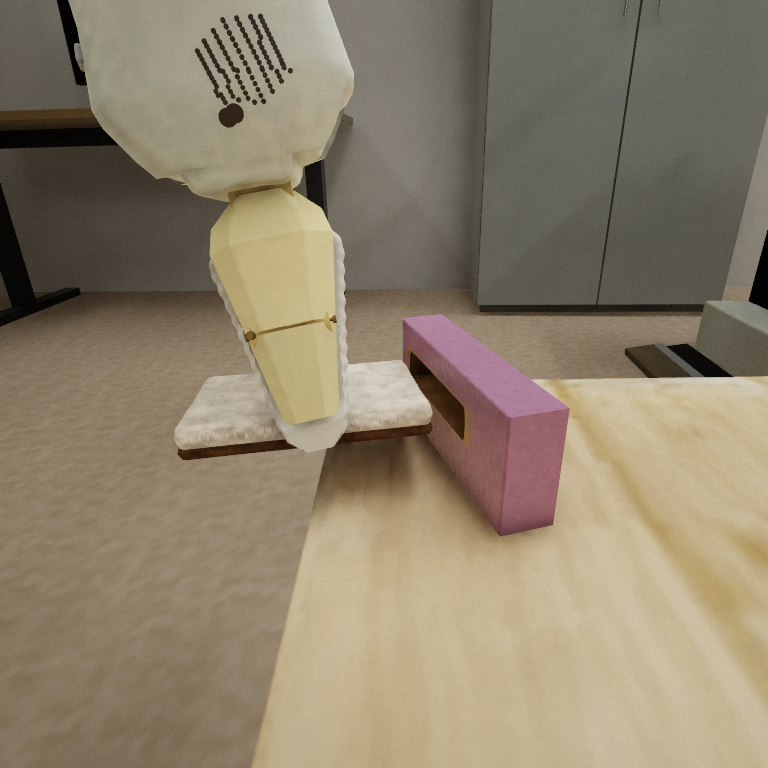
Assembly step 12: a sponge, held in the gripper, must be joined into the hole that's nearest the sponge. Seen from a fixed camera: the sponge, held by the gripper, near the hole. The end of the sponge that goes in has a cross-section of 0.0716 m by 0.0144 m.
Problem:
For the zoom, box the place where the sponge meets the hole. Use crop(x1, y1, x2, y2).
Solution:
crop(90, 190, 540, 640)
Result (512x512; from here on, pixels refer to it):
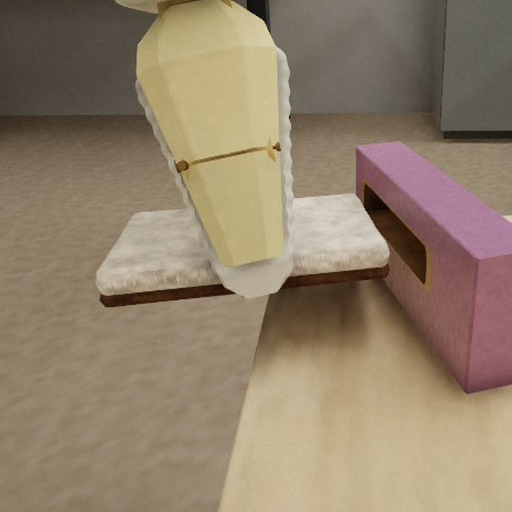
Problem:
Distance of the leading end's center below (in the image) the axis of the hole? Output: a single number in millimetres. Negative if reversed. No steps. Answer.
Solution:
-0.1
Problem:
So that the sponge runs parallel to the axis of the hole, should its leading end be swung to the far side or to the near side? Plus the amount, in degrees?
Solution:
7.0° to the far side
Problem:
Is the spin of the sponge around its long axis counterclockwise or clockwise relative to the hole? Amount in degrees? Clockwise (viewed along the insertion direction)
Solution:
5.9° counterclockwise
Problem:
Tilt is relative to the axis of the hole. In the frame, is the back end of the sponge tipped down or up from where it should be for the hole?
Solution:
up
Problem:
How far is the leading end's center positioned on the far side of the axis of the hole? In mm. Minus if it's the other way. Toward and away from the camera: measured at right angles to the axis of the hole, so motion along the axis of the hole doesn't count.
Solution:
-0.1
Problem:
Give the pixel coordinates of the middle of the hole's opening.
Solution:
(391, 227)
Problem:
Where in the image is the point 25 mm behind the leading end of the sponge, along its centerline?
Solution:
(315, 235)
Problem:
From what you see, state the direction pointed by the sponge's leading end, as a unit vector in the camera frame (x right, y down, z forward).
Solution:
[0.99, -0.09, 0.12]
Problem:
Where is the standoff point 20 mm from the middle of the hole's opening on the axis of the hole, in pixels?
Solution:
(346, 234)
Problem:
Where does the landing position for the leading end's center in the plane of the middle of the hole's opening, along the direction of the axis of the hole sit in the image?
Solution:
(391, 227)
